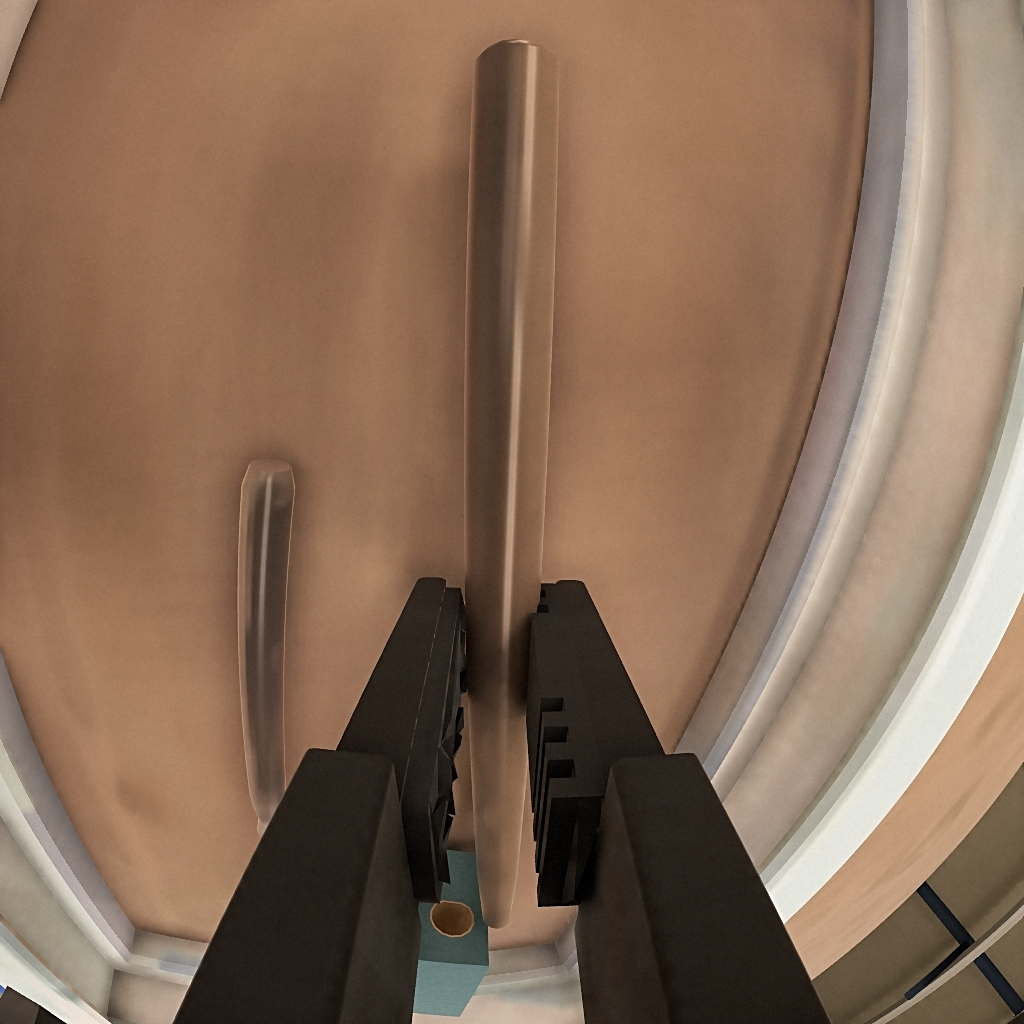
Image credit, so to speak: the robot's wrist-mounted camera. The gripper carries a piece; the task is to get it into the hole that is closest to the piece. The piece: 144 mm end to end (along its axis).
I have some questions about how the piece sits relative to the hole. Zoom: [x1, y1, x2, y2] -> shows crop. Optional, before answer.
[370, 794, 600, 1024]
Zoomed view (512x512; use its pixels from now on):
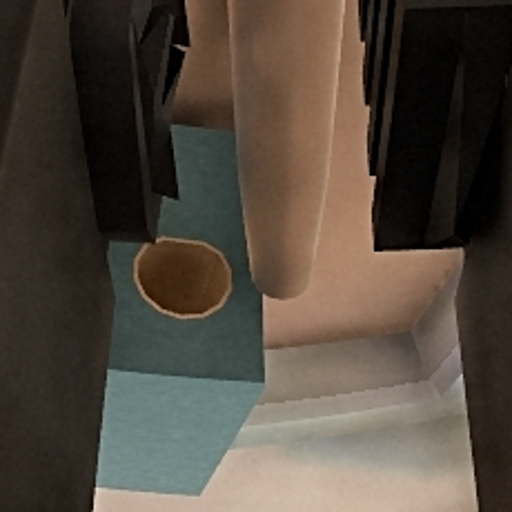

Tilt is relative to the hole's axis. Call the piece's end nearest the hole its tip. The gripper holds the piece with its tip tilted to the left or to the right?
The tip is tilted to the right.

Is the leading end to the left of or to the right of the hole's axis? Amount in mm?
9.0 mm right

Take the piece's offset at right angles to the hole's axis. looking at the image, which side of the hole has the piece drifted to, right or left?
right
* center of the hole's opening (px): [182, 275]
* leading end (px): [281, 280]
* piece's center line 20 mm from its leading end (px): [282, 177]
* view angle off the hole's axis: 28°
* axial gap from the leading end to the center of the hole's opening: 3.0 mm
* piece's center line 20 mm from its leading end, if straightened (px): [328, 182]
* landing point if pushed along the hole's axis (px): [275, 293]
